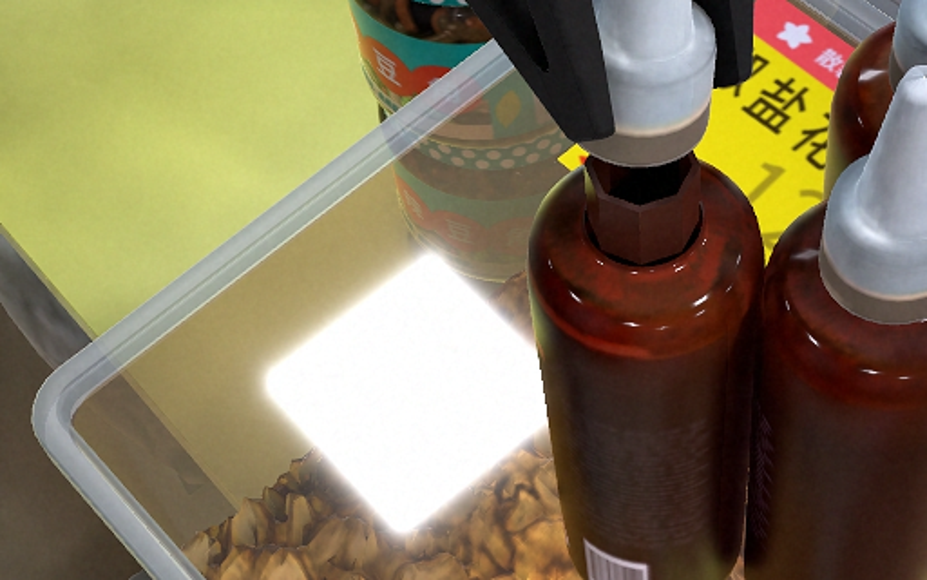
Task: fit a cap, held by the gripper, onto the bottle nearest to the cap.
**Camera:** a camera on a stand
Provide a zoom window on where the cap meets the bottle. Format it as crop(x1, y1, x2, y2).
crop(490, 0, 790, 300)
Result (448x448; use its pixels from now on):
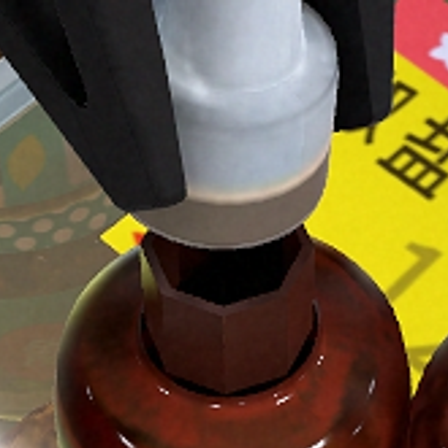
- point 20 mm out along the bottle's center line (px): [223, 149]
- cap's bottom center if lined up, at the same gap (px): [224, 193]
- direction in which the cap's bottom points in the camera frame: [0.01, 0.63, 0.77]
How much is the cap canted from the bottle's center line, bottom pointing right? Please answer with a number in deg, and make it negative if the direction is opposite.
-5
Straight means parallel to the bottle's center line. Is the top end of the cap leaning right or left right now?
Right
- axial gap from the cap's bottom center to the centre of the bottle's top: 11 mm
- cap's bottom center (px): [216, 172]
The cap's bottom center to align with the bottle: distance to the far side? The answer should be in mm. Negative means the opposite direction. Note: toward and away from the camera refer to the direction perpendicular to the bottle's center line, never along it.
-3
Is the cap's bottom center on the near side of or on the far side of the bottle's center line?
far side
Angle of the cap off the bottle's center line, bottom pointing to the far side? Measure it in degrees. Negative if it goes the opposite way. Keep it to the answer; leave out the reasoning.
-7
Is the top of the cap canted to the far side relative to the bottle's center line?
yes
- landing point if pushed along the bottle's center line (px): [218, 223]
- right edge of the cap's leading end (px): [326, 174]
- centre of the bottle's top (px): [226, 244]
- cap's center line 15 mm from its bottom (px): [225, 85]
